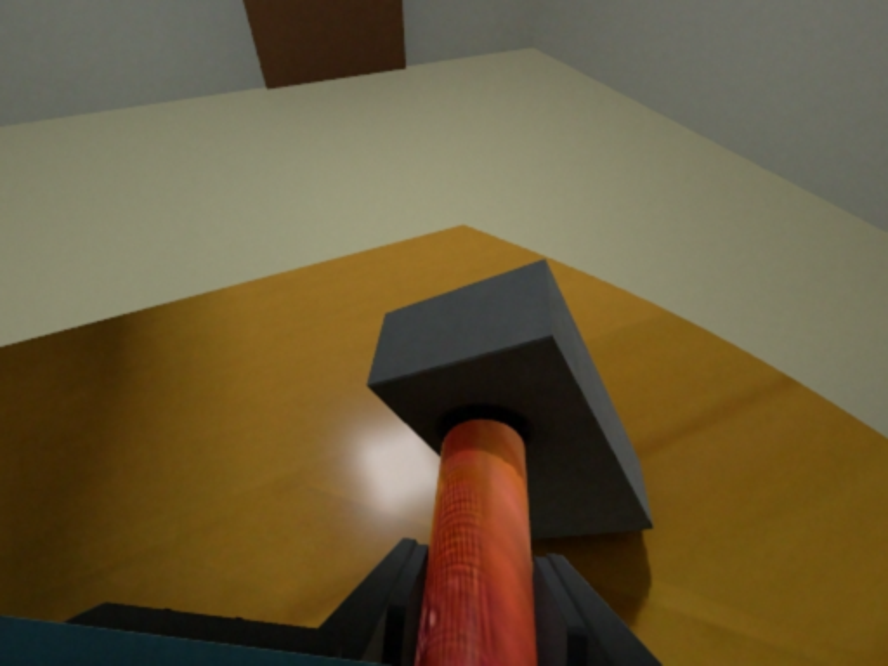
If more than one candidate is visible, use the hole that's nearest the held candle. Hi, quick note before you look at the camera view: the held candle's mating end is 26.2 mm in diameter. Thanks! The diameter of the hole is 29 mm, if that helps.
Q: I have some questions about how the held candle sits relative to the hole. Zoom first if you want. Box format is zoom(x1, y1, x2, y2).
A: zoom(310, 226, 750, 666)
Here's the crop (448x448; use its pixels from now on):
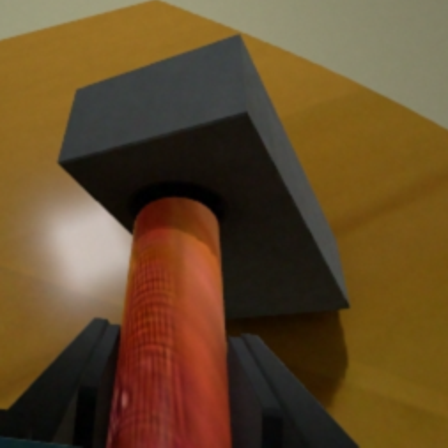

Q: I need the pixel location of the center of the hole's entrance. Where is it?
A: (177, 209)

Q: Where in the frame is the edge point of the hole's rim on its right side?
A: (224, 212)

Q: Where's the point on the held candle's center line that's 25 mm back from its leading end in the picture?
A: (174, 297)

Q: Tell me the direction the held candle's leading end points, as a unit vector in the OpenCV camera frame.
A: [0.09, -0.56, 0.82]

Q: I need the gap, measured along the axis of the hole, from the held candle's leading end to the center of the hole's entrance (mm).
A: 3

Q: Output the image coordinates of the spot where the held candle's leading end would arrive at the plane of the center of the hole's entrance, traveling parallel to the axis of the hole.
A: (176, 216)

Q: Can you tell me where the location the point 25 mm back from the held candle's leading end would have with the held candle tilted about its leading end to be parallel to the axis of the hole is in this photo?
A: (173, 307)

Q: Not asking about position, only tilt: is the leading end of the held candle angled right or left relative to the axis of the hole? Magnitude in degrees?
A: 0.8° left

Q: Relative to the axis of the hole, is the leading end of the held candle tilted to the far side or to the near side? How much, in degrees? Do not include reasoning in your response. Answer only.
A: 12.6° to the far side

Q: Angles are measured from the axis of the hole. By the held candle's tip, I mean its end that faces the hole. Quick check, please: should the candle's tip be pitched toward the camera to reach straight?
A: Yes

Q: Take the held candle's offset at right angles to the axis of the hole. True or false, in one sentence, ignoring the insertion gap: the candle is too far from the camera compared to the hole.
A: True, it is too far from the camera.

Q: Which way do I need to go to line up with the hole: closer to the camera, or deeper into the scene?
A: Closer to the camera.

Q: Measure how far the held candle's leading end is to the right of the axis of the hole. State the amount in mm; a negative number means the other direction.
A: 0
